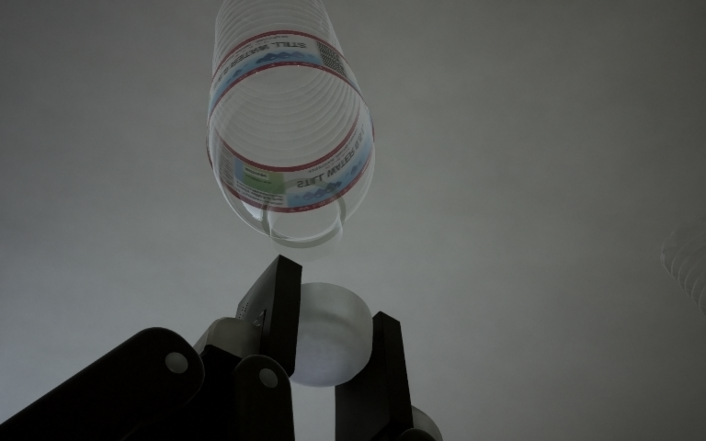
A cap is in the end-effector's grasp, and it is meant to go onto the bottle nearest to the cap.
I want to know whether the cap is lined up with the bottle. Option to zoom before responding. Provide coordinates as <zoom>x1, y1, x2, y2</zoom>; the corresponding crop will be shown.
<zoom>180, 150, 410, 380</zoom>
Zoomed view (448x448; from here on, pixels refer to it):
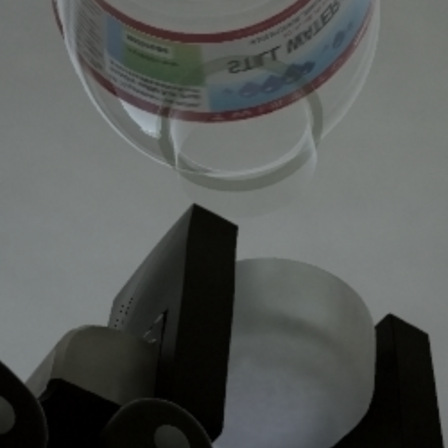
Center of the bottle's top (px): [247, 164]
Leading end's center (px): [271, 333]
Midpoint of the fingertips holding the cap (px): [273, 310]
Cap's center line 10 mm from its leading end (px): [267, 387]
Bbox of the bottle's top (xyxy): [176, 107, 315, 217]
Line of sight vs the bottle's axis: 38.4 deg
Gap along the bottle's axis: 35.2 mm
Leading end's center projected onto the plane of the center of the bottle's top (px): [246, 174]
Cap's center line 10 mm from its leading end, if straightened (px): [280, 389]
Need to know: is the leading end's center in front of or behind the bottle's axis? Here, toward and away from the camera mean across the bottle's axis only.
Behind
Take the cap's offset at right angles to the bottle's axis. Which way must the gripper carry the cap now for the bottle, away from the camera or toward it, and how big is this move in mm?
Toward the camera, 2.1 mm.
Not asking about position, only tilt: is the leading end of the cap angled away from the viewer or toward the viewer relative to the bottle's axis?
Away
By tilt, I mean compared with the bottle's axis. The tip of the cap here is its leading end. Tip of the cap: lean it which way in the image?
Left
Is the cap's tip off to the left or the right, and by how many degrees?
The right, 9.6°
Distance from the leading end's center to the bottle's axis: 2.1 mm
